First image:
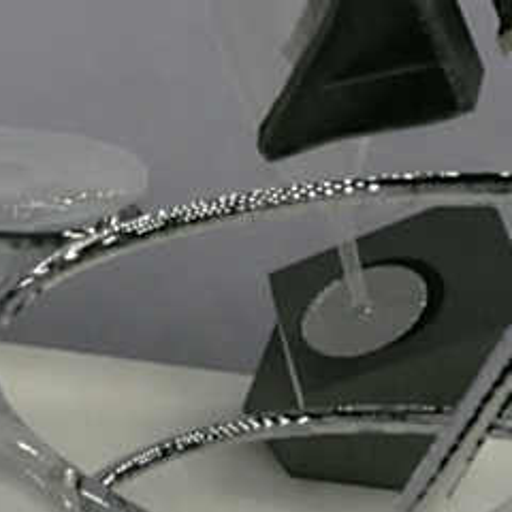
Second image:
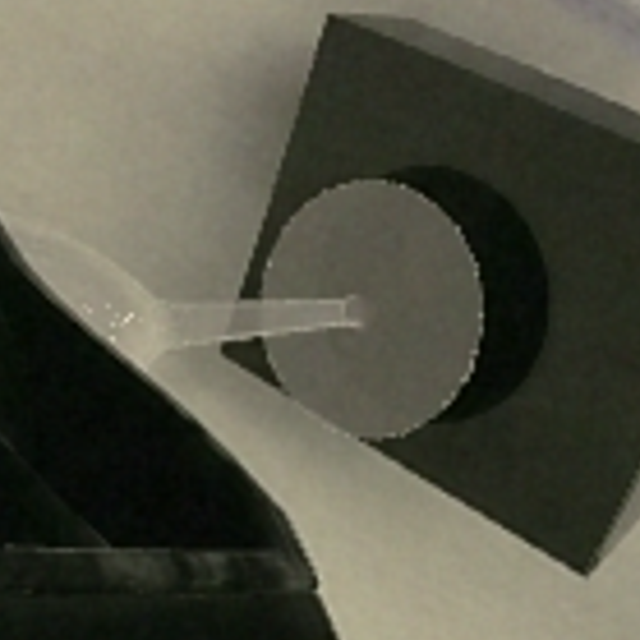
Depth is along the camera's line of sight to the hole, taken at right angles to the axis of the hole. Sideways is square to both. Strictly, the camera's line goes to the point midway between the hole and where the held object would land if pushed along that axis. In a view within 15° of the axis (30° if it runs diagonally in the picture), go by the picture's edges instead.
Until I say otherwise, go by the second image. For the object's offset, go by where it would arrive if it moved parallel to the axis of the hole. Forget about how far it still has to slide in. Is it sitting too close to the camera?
No
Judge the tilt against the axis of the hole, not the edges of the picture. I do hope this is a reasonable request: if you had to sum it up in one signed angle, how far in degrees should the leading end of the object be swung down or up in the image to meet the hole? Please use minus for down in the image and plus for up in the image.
+7°
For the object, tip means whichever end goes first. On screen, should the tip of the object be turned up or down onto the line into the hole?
up
